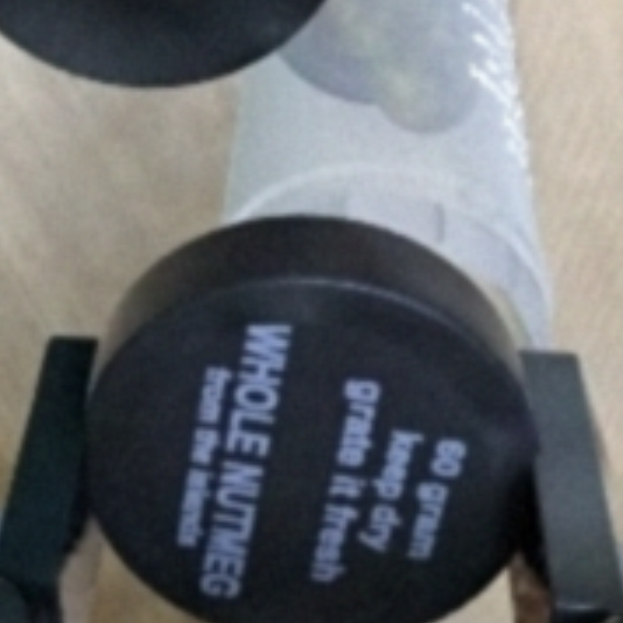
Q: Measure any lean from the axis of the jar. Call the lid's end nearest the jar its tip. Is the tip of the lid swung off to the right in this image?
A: No.
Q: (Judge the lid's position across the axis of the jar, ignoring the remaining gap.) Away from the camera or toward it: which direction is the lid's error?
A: Toward the camera.
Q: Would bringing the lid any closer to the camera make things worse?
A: Yes
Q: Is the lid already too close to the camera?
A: Yes
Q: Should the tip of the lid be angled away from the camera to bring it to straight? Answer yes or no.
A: no
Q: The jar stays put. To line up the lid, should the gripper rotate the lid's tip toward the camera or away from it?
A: Rotate the tip 9° toward the camera.
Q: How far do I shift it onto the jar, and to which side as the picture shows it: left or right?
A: 7.8 mm to the right
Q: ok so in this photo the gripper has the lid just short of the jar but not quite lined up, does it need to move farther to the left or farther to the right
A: farther to the right
